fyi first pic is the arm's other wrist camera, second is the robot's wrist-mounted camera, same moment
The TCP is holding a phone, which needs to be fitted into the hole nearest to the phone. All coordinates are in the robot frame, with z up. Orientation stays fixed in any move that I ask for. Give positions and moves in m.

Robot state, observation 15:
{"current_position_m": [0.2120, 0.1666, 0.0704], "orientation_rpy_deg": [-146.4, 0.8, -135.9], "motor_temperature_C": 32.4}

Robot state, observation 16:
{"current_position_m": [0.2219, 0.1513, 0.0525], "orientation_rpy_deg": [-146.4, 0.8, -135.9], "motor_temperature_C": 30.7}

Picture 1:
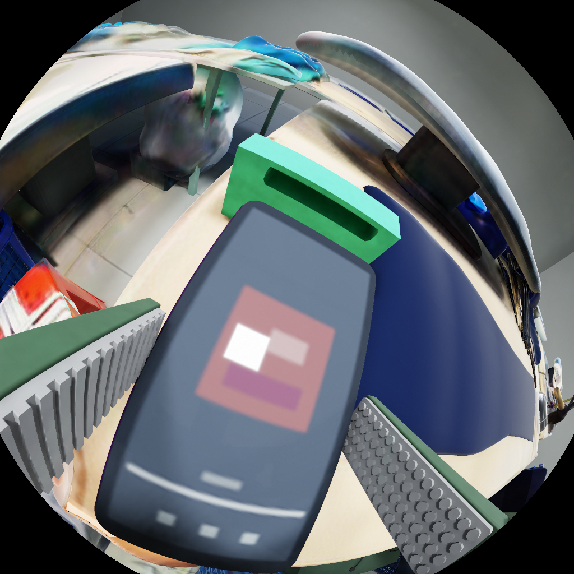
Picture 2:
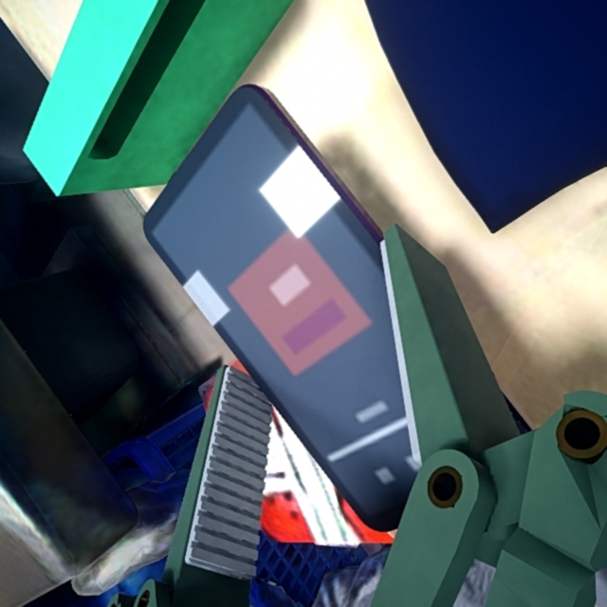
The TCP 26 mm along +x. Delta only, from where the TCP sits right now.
[0.0260, 0.0000, 0.0000]
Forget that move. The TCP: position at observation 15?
[0.2120, 0.1666, 0.0704]
